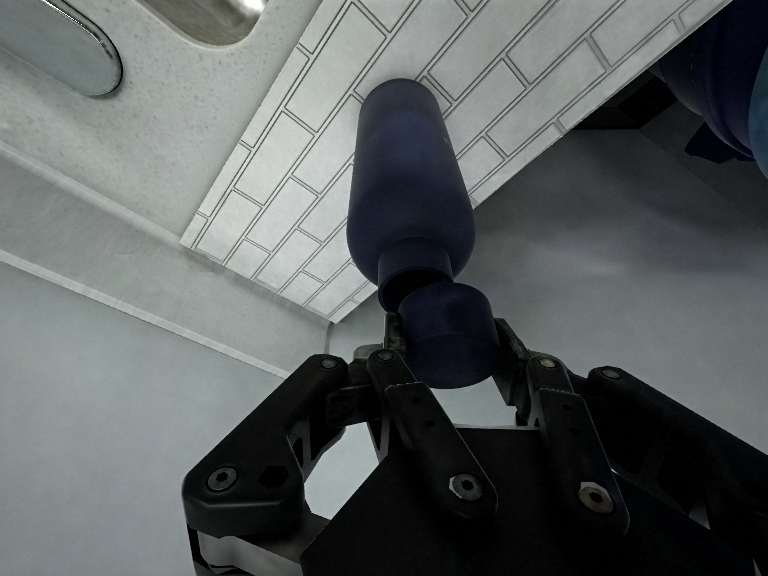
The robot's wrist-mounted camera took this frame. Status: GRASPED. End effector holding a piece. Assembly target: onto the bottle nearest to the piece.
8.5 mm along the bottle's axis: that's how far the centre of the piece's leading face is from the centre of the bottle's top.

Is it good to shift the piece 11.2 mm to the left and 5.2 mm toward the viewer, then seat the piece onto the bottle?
Yes. It's already straight, so go ahead.

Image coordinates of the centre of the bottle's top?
[416, 295]

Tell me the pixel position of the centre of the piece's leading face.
[443, 313]

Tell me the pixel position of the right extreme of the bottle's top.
[456, 290]

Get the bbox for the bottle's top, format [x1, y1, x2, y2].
[378, 266, 455, 320]

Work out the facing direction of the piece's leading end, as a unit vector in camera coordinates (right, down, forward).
[0.02, -0.72, 0.69]

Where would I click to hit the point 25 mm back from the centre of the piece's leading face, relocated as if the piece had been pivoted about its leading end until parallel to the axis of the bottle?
[450, 358]
